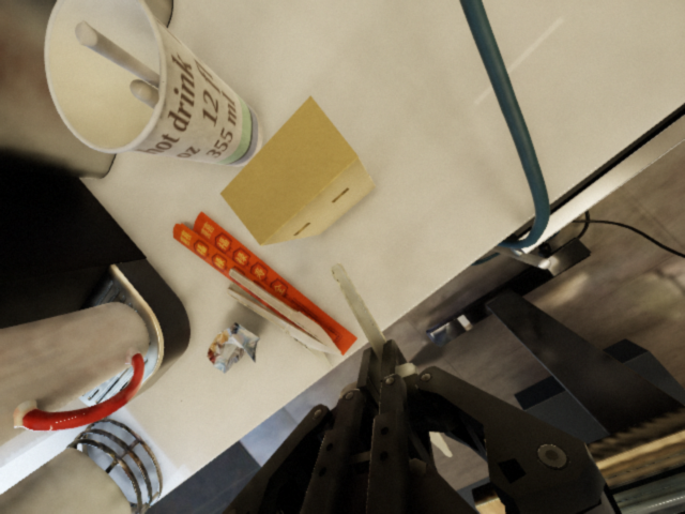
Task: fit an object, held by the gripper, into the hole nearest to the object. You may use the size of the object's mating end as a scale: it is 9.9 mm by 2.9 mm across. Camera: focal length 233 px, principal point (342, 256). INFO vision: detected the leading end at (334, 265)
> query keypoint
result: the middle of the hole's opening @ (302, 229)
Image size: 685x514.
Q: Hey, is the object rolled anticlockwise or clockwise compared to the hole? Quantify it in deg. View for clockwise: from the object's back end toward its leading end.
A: Can't tell exactly from this view: somewhere between 0 degrees and 35 degrees anticlockwise. I'd look again from closer, or from another side.
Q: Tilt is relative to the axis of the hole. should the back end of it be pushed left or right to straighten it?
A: right
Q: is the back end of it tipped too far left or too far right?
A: left
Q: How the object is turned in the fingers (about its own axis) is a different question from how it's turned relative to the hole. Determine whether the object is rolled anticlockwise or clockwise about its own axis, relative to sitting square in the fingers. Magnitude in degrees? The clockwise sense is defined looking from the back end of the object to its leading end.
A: Hard to tell from this view: somewhere between 15 degrees clockwise and 20 degrees anticlockwise. A closer look or another angle would help.
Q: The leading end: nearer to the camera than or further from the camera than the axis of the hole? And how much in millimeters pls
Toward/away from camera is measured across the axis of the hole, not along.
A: Unclear from this view: probably between 17.0 mm nearer and 1.0 mm nearer. A closer look or another angle would help.
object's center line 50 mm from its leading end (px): (370, 329)
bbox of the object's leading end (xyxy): [328, 261, 340, 268]
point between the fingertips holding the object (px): (386, 356)
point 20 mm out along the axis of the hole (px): (319, 251)
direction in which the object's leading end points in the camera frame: [-0.50, -0.87, 0.01]
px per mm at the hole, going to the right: 1.4
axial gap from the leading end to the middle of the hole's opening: 34.1 mm
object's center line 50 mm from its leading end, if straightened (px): (379, 323)
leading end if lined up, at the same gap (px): (331, 267)
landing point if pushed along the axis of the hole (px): (303, 226)
